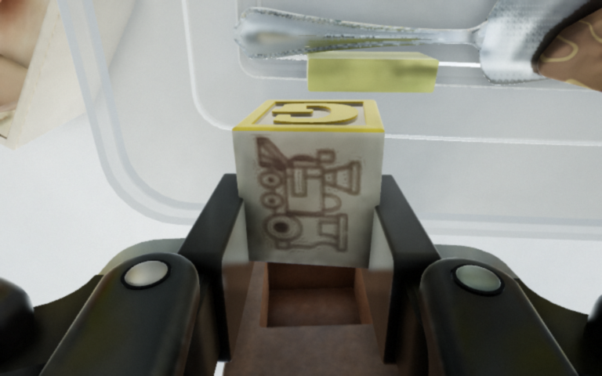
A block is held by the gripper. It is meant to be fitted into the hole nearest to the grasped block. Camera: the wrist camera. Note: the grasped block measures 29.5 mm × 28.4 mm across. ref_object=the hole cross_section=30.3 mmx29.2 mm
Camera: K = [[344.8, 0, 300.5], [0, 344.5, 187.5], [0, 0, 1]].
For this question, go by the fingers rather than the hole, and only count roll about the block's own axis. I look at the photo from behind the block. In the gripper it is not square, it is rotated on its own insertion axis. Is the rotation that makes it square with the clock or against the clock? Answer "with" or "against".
against
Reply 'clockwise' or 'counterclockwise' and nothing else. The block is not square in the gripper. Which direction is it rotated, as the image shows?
clockwise
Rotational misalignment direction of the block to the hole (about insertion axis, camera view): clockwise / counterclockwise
clockwise
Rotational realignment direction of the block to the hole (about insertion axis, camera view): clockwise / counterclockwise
counterclockwise
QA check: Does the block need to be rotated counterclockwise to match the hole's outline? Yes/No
Yes
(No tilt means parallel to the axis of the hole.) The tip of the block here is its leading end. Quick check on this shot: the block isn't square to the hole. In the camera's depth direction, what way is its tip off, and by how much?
Toward the camera, 4°
